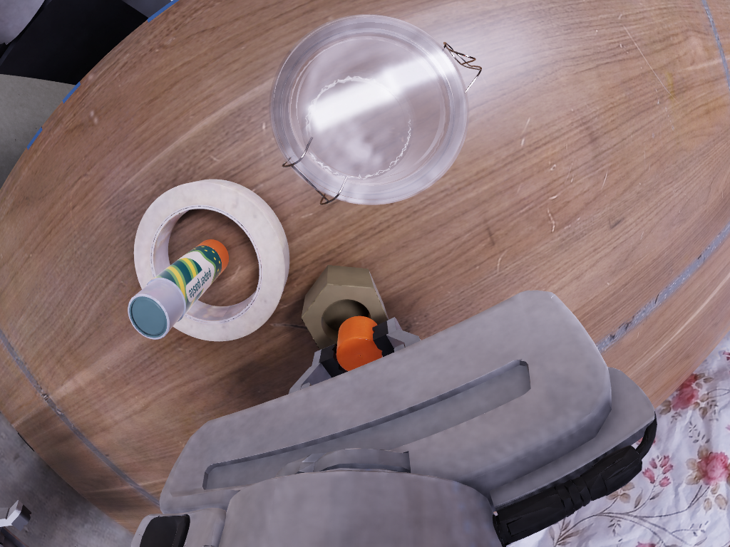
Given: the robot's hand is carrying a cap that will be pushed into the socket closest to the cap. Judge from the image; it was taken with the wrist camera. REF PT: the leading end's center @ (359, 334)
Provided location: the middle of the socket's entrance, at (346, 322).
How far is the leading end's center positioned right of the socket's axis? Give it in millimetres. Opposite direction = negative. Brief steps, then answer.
Leading end at (359, 334), socket at (346, 322)
Gap along the axis ≈ 6.8 mm
Pushed straight in, it lands at (358, 328)
Its miss has a component of 11.3 px right
Scale that way ≈ 1.55 px/mm
Offset = 11.3 / 1.55 = 7.3 mm
=> +7.3

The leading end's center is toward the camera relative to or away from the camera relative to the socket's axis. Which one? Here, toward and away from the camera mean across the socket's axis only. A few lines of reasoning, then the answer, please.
Leading end at (359, 334), socket at (346, 322)
Gap along the axis ≈ 6.8 mm
Pushed straight in, it lands at (358, 328)
Its miss has a component of 8.1 px away from the camera
Scale that way ≈ 1.34 px/mm
Offset = 8.1 / 1.34 = 6.0 mm
=> Away

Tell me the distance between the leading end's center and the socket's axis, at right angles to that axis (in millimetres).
9.5
